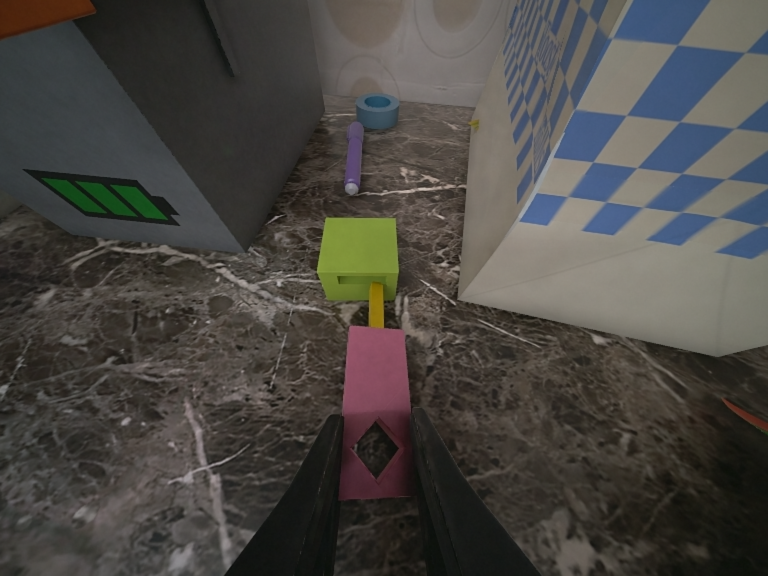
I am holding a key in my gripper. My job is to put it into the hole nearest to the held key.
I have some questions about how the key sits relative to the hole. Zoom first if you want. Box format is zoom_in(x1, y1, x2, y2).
zoom_in(250, 220, 500, 470)
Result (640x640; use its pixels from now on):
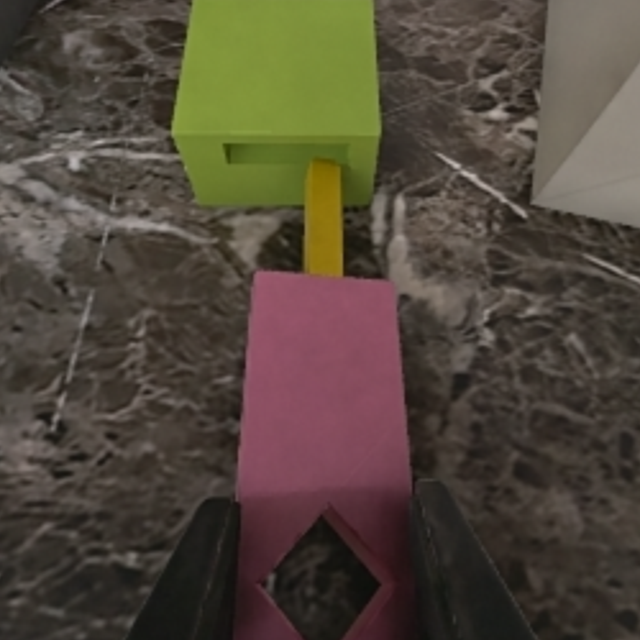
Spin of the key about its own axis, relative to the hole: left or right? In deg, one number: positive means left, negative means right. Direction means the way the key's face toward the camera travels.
-11
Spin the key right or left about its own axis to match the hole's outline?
left
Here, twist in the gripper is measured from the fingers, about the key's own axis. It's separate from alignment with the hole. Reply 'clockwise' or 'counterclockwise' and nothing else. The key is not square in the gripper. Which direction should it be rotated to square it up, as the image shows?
counterclockwise
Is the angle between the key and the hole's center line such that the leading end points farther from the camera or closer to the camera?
farther
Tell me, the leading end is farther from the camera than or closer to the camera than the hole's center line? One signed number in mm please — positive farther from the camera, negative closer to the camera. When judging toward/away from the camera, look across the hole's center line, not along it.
2.3
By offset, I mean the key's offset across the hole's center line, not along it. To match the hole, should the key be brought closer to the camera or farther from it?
Closer
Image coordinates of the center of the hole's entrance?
(287, 154)
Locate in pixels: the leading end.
(322, 163)
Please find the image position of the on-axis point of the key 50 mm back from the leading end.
(323, 378)
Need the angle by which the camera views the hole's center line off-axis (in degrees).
57°
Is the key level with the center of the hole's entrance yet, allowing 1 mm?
yes
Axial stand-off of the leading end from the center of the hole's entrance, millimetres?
0.8 mm
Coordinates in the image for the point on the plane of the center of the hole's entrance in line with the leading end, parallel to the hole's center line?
(322, 160)
